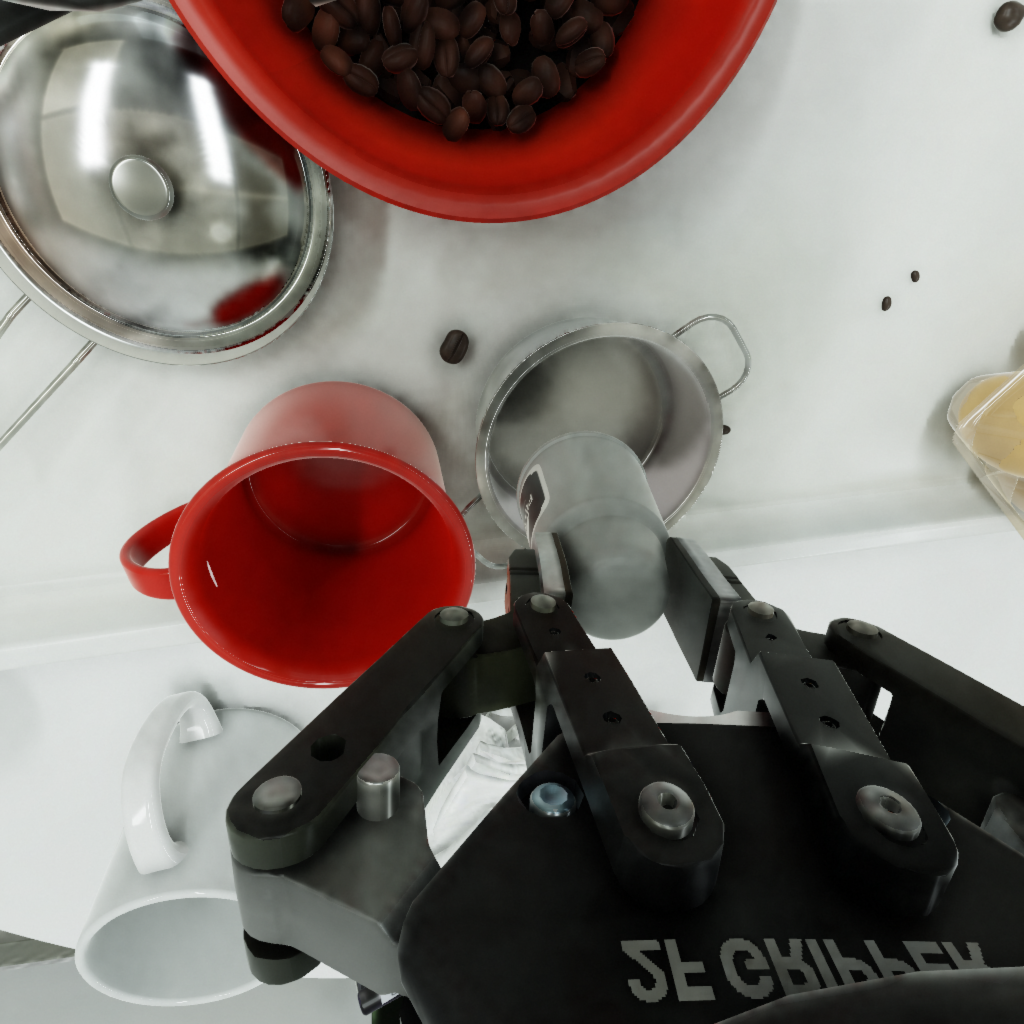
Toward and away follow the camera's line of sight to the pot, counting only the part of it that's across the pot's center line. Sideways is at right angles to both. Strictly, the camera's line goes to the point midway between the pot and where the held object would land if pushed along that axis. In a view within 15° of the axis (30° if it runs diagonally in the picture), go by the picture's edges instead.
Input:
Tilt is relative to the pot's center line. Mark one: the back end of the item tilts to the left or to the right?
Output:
left

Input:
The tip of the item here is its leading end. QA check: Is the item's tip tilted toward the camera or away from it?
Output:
The tip is tilted 8.8° away from the camera.

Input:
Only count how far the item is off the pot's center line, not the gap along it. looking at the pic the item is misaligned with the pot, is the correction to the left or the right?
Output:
to the right
